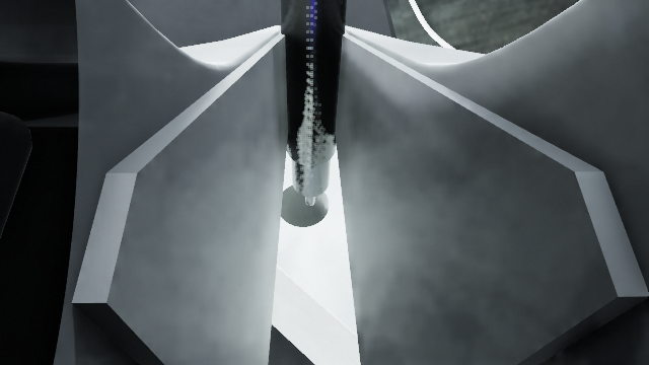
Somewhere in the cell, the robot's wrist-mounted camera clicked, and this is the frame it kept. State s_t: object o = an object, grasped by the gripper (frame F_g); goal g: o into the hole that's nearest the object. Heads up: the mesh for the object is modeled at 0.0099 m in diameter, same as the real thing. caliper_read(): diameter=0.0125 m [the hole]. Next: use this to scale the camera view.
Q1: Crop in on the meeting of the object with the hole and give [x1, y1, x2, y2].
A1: [200, 90, 400, 290]
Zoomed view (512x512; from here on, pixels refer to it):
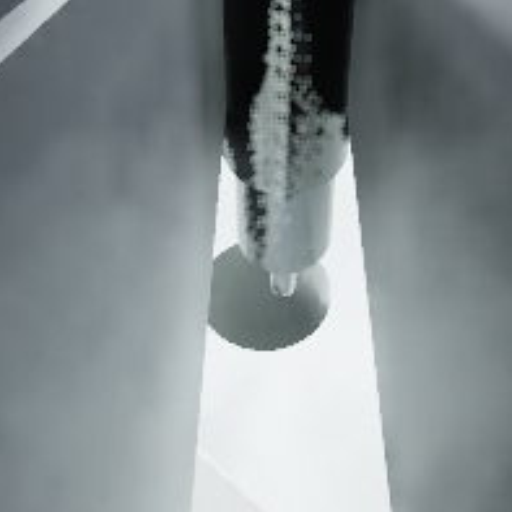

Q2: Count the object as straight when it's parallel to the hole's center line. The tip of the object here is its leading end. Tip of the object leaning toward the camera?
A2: No

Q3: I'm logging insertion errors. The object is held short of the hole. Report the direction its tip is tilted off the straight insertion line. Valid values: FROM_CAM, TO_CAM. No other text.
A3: FROM_CAM

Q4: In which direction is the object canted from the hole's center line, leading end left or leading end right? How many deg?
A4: left, 1°

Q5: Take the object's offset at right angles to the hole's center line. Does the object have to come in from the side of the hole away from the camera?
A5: No

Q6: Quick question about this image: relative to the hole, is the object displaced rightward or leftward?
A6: It's displaced rightward.

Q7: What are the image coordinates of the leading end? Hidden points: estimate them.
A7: [283, 289]

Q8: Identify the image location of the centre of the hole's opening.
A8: [265, 293]

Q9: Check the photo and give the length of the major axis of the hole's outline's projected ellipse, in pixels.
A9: 133 px

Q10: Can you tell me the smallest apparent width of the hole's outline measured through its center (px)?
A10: 112 px

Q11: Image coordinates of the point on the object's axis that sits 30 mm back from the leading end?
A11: [287, 76]

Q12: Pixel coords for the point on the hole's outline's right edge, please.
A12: [331, 291]

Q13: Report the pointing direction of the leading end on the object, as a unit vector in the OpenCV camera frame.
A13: [-0.03, 0.54, 0.84]

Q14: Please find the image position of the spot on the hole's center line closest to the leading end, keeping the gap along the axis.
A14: [264, 258]

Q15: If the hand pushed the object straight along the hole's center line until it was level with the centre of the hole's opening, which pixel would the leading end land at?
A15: [283, 323]

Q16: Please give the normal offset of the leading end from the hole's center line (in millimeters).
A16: 3.7 mm
